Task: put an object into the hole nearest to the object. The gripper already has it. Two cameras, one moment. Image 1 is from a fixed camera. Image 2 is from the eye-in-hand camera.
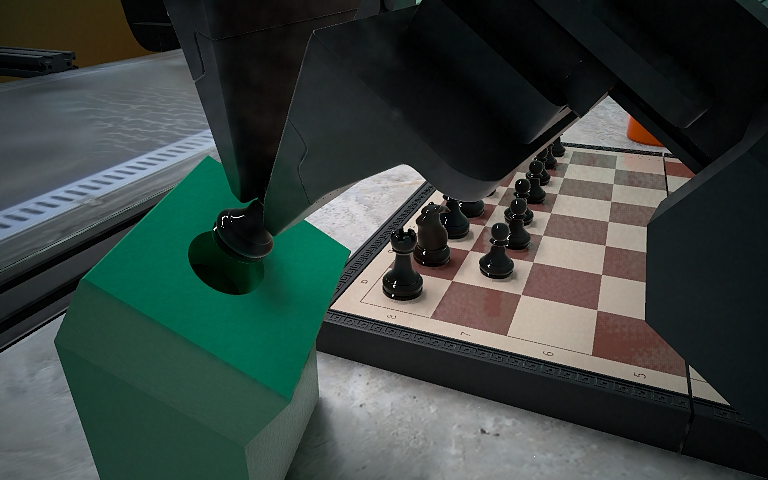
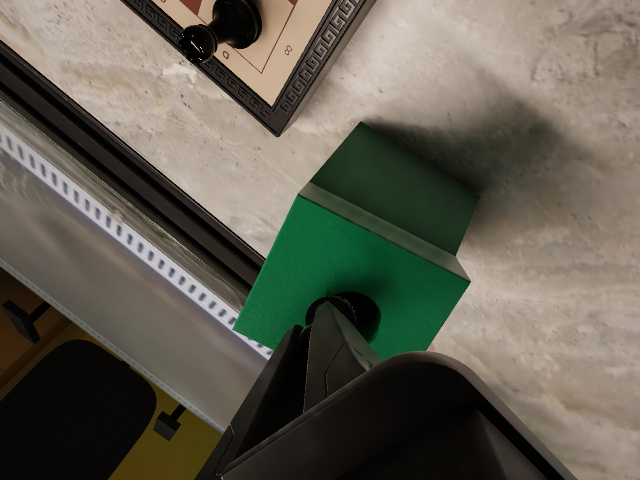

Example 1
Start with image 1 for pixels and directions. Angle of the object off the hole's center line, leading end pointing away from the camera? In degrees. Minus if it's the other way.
-13
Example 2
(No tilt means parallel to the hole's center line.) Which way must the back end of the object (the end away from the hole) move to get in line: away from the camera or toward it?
Toward it
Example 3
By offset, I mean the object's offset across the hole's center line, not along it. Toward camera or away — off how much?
5.2 mm away from the camera.
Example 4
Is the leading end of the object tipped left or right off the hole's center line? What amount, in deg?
left, 4 degrees
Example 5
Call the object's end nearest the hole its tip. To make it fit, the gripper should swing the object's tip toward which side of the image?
Right
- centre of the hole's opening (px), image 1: x=227, y=261
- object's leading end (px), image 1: x=236, y=243
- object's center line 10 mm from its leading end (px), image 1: x=258, y=216
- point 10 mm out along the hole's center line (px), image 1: x=244, y=237
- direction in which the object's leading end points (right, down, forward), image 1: [-0.63, 0.69, 0.35]
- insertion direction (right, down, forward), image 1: [-0.56, 0.61, 0.56]
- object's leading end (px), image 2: x=333, y=318
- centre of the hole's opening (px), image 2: x=350, y=320
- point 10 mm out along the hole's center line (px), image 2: x=348, y=335
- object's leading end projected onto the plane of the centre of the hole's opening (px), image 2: x=334, y=315
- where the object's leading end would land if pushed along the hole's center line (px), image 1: x=233, y=248
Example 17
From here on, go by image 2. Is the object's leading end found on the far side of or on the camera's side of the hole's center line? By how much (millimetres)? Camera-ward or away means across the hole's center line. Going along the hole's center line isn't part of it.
camera's side, 1.1 mm
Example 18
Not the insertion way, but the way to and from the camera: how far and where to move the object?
1.1 mm farther from the camera
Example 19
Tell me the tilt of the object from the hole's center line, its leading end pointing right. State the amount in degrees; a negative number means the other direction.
11
